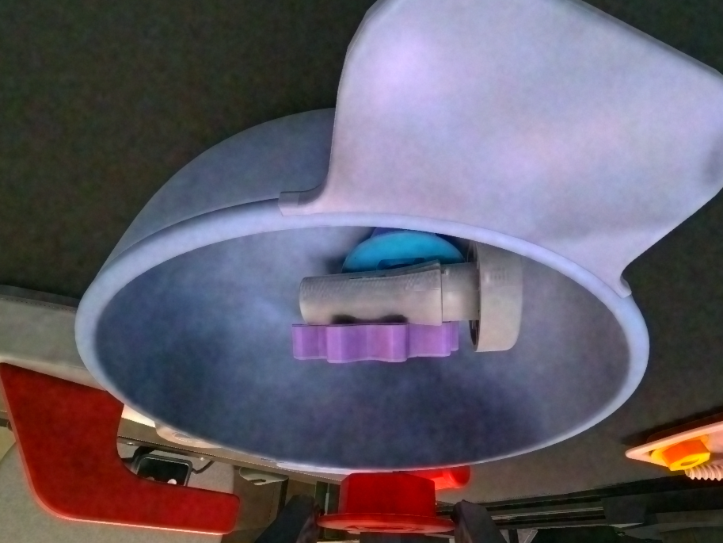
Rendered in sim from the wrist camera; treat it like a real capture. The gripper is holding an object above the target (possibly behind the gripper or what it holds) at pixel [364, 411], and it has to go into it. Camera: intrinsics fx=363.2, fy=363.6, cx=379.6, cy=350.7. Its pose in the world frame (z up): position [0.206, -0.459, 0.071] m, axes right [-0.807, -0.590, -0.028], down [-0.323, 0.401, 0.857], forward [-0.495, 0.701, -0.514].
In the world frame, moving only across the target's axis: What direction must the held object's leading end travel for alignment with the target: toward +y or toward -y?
-y

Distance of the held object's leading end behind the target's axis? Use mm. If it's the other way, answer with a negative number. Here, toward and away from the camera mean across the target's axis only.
22.1

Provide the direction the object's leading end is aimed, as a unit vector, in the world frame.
[0.01, -0.02, -1.00]

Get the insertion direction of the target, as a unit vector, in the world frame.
[0.00, 0.00, -1.00]

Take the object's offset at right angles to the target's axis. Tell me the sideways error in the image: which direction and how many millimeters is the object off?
Right, 6.4 mm

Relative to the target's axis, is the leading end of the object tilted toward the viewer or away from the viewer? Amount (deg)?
toward, 1°

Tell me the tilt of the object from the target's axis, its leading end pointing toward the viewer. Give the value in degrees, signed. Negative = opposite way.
1

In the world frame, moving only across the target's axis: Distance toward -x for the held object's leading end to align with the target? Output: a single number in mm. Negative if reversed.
-18.0

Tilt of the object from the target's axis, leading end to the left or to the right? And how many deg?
0°

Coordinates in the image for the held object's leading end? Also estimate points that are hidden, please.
[386, 480]

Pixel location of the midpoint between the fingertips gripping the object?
[386, 494]

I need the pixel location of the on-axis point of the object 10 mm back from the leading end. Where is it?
[385, 519]

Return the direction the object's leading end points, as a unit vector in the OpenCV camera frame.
[0.03, -0.87, 0.49]

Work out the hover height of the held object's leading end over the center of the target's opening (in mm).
12.0 mm

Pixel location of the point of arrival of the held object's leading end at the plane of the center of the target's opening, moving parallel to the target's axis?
[387, 439]

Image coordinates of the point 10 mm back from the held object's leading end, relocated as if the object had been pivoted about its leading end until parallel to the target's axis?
[385, 519]
